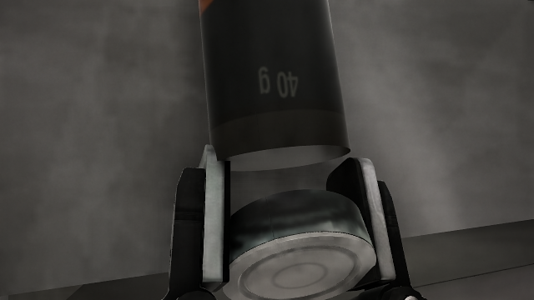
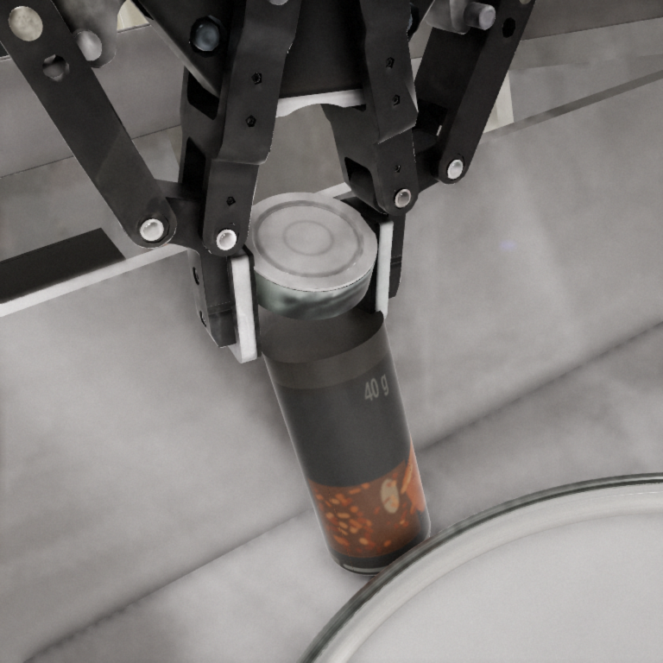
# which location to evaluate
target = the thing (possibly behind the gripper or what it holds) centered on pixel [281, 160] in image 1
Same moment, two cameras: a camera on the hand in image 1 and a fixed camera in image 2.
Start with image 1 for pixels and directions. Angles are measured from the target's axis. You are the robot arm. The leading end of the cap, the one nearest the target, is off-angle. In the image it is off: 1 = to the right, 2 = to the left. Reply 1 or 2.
2
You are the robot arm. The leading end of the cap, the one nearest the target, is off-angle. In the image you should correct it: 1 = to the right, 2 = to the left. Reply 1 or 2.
1
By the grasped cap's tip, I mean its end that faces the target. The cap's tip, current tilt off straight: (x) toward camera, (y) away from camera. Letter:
y
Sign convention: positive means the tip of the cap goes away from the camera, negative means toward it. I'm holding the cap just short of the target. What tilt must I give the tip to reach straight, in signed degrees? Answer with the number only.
-33
